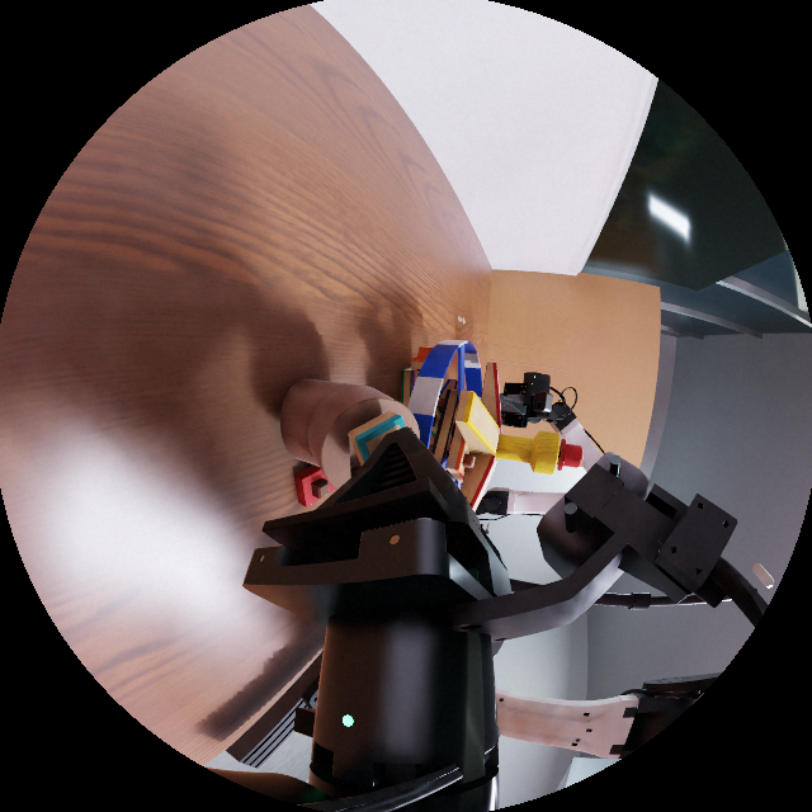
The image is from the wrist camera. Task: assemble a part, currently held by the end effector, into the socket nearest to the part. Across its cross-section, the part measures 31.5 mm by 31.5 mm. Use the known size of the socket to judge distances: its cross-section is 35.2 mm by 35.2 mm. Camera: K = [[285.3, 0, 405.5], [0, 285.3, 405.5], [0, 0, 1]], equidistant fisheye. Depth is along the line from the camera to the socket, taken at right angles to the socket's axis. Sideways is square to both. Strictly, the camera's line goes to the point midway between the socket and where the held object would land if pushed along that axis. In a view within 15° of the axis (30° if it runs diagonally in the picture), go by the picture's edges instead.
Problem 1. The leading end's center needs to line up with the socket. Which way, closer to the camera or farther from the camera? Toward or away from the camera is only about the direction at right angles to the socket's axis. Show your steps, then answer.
Leading end at [376, 441], socket at [374, 451]
Gap along the axis ≈ 8.2 mm
Pushed straight in, it lands at [370, 436]
Its miss has a component of 11.9 px closer to the camera
Scale that way ≈ 1.22 px/mm
Offset = 11.9 / 1.22 = 9.8 mm
Final answer: Farther
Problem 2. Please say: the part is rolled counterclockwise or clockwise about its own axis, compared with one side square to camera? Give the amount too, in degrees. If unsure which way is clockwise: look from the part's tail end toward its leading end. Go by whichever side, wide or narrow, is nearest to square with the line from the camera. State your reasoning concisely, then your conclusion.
Across its leading end, its midline runs from [355, 453] to [396, 430]
Square to the camera, that would run from [362, 462] to [389, 421]
So it's rolled about 32° clockwise
Final answer: Clockwise, 32 deg
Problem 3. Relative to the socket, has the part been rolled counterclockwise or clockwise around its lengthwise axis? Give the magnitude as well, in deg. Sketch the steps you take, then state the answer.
Across its leading end, its midline runs from [355, 453] to [396, 430]
Matched to the socket, that would run from [353, 446] to [397, 437]
So it's rolled about 18° counterclockwise
Final answer: Counterclockwise, 18 deg
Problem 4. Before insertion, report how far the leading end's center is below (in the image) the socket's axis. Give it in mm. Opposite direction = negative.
-5.5
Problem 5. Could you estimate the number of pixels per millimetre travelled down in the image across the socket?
1.5
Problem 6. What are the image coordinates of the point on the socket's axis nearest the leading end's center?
[379, 456]
